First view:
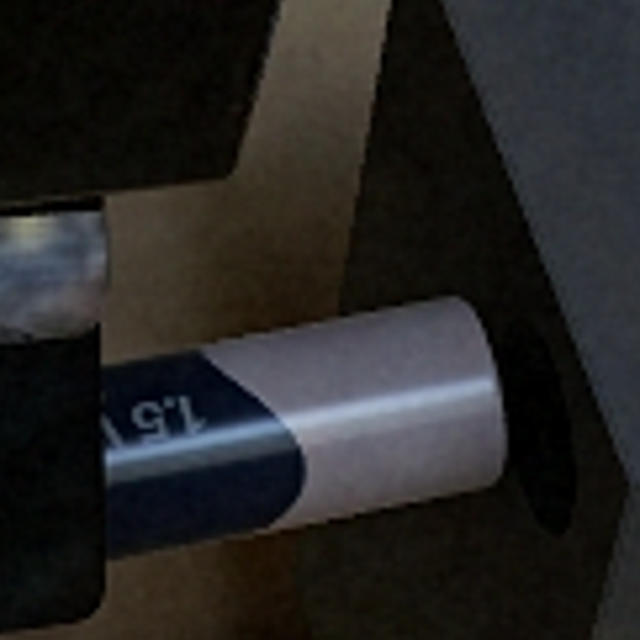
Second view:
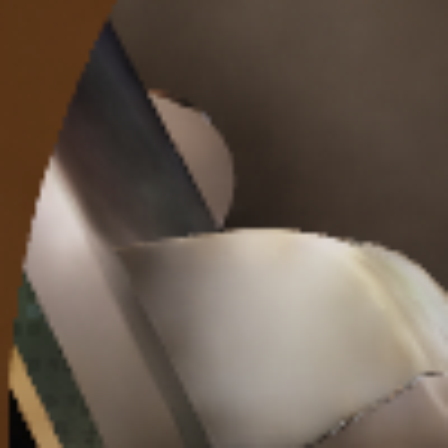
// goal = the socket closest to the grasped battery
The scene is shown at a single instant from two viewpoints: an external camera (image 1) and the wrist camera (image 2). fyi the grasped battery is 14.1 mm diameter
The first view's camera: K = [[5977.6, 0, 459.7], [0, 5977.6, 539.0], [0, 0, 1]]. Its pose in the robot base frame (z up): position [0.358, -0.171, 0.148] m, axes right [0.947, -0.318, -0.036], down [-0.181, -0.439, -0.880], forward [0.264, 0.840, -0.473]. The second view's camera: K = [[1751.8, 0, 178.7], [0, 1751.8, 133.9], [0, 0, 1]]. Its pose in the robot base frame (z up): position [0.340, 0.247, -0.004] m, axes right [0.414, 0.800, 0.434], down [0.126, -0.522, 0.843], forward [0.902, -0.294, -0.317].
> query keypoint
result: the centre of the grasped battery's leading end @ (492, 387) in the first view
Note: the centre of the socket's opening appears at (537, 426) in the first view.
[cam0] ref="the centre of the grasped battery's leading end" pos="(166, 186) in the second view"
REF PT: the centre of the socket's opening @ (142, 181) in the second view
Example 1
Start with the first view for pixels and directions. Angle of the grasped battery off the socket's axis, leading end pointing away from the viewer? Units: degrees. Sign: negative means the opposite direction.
-1
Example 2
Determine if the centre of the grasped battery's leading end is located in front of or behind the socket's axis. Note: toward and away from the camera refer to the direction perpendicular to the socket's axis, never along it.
behind
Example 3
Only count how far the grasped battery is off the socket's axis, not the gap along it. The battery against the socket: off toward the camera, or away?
away
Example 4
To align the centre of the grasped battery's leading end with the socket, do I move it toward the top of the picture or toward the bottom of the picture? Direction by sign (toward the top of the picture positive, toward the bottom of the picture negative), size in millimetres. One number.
-3.4
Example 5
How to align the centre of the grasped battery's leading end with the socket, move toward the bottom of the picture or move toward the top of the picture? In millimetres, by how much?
down, 3.4 mm
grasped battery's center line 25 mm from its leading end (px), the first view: (162, 452)
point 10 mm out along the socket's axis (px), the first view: (407, 450)
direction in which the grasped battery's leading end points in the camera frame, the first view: [0.95, -0.20, 0.25]
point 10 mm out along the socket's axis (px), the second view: (91, 169)
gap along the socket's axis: 2.5 mm
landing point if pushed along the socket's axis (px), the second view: (178, 189)
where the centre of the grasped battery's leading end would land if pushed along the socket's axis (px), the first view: (524, 381)
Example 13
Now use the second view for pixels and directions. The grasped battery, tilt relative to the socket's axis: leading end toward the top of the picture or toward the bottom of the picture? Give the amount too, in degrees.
down, 1°
